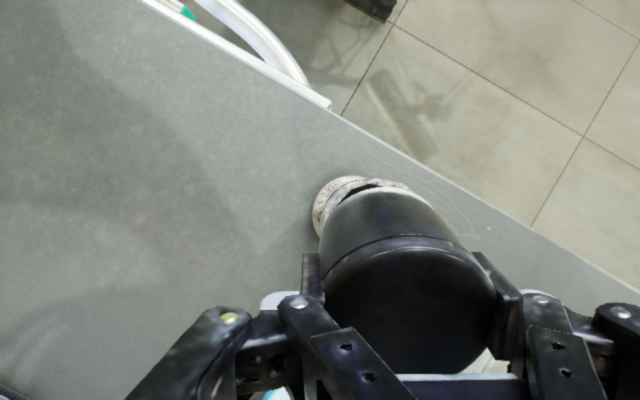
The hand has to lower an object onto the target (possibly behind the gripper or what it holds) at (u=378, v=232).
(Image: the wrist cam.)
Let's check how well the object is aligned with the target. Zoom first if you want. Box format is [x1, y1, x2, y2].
[260, 140, 480, 360]
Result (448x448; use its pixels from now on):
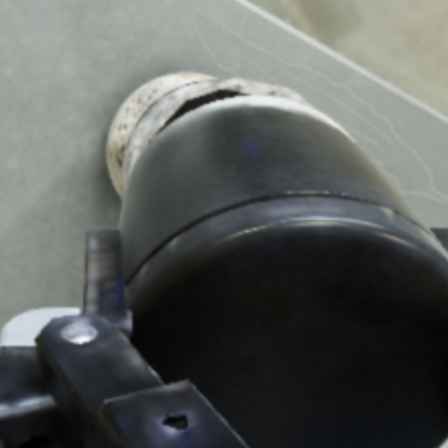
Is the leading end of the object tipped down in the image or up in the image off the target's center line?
Up
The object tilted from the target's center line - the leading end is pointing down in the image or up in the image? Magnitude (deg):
Up, 26°
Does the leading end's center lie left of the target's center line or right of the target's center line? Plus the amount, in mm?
Left, 2 mm
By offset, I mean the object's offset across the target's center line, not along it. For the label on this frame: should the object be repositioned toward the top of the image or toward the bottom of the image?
Top
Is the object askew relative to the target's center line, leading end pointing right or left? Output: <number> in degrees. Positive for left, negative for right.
1
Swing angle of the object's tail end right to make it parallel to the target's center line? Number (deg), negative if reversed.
-1
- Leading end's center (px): (245, 204)
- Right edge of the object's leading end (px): (367, 203)
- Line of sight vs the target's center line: 10°
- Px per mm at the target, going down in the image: 4.5
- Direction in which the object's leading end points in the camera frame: [-0.02, -0.45, 0.89]
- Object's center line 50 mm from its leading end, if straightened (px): (294, 243)
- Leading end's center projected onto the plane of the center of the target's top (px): (234, 196)
